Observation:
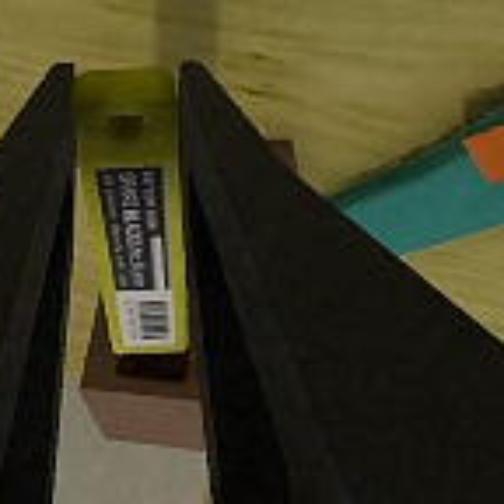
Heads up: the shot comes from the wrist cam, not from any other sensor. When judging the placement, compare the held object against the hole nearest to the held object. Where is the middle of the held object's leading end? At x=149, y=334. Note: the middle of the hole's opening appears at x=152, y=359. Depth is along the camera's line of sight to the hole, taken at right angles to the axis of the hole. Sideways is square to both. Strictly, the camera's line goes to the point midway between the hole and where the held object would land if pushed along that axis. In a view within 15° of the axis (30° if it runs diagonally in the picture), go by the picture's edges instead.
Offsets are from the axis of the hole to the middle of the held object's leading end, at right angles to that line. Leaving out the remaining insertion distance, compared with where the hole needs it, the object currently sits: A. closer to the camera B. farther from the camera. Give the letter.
A
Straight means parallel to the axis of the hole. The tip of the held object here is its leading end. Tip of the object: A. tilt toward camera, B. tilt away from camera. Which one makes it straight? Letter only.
A
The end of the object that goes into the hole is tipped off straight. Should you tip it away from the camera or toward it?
toward
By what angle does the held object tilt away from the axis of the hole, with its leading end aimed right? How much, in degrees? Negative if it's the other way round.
-5
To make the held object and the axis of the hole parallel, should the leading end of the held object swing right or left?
right
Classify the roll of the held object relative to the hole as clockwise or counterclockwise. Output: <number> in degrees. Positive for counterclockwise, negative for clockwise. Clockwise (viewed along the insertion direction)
11
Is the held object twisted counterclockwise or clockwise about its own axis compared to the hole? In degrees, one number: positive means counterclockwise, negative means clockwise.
11
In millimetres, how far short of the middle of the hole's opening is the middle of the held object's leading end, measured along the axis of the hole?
18.4 mm
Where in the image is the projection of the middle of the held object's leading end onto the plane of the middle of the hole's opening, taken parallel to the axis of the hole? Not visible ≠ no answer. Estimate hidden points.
x=166, y=375
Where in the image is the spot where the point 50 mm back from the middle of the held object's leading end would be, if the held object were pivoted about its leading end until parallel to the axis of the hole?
x=95, y=198
